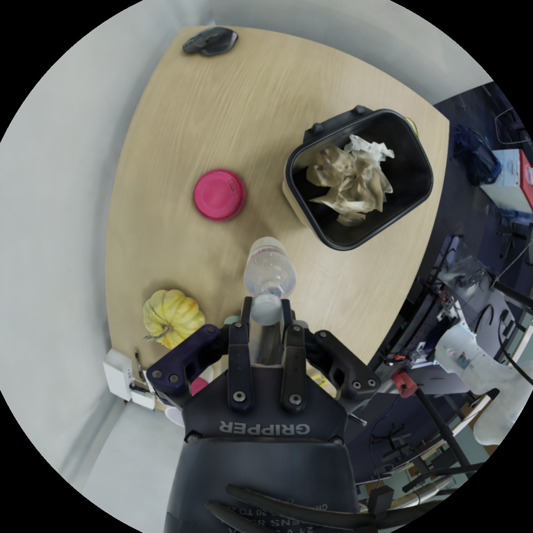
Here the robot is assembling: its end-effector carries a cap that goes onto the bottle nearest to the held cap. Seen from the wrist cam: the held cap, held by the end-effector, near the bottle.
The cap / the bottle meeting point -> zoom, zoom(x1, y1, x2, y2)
zoom(220, 250, 320, 350)
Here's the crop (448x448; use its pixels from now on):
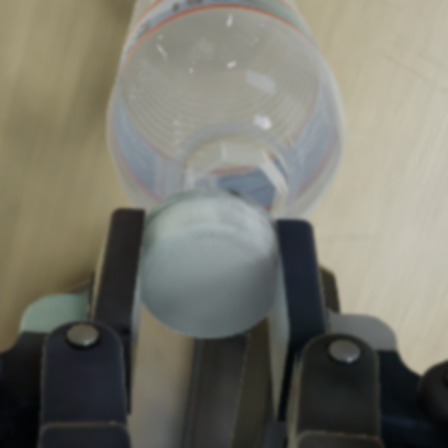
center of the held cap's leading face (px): (209, 248)
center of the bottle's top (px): (234, 204)
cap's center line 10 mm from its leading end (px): (209, 278)
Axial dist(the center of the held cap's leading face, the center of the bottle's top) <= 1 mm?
no
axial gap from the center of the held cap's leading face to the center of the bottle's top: 19.8 mm
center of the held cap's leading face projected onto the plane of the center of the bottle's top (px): (207, 206)
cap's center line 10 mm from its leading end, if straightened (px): (210, 272)
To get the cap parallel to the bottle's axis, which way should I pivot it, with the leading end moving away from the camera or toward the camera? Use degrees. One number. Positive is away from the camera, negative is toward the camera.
6.8
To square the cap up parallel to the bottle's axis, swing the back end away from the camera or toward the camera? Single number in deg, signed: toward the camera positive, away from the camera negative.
6.8
